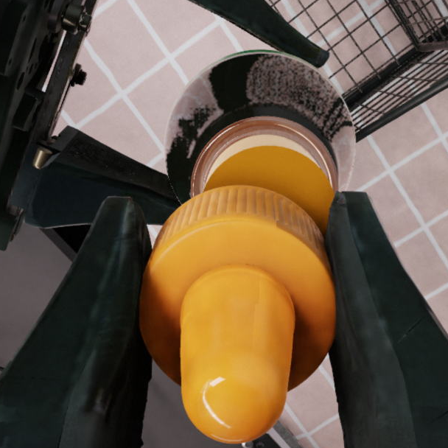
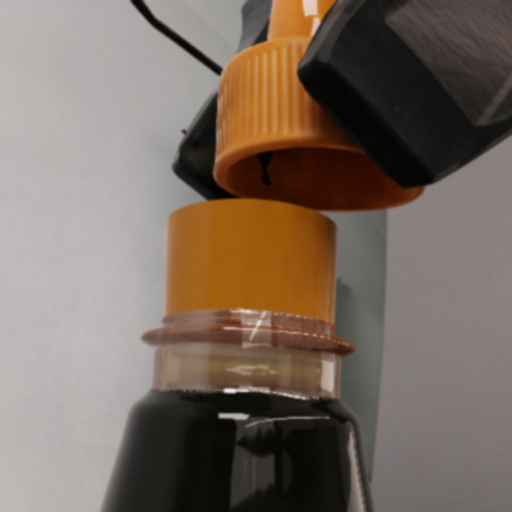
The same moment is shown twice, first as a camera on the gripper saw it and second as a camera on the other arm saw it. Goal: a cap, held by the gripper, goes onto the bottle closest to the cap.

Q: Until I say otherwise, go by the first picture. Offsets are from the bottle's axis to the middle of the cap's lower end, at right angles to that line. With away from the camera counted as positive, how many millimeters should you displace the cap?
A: -8.4 mm
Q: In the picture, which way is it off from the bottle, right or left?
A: left
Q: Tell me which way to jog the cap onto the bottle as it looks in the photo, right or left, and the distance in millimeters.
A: Right, 5.4 millimeters
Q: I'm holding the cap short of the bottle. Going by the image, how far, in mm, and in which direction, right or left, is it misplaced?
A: 5.4 mm, left
